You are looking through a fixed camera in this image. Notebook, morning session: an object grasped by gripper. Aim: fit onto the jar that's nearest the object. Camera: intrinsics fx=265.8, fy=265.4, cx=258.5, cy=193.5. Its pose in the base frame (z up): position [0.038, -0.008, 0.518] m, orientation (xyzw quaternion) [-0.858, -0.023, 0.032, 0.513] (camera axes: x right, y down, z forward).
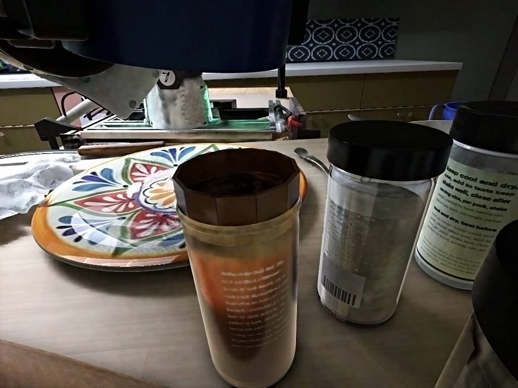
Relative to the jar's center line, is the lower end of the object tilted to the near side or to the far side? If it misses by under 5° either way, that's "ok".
far side

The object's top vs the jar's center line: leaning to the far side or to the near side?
near side

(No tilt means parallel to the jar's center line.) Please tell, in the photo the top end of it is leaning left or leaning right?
right

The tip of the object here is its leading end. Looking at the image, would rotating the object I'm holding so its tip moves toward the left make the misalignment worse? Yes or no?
Yes

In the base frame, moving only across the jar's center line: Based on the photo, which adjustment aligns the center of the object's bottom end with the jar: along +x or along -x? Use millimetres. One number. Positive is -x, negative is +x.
-8.6

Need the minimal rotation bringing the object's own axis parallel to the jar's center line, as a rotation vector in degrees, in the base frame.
[-6, -8, 0]

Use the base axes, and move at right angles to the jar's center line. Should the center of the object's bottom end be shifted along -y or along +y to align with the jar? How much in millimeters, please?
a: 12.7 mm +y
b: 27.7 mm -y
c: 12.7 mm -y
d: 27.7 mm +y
a

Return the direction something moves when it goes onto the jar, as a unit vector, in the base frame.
[0.00, 0.00, -1.00]

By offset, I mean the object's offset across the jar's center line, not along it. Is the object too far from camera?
No

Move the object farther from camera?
Yes
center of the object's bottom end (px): (184, 51)
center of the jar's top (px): (236, 167)
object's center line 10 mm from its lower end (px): (182, 1)
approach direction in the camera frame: [0.03, 0.88, 0.47]
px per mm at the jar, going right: 2.8
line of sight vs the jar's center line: 68°
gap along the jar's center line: 36.5 mm
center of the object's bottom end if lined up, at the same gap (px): (228, 50)
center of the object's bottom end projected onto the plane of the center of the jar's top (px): (203, 183)
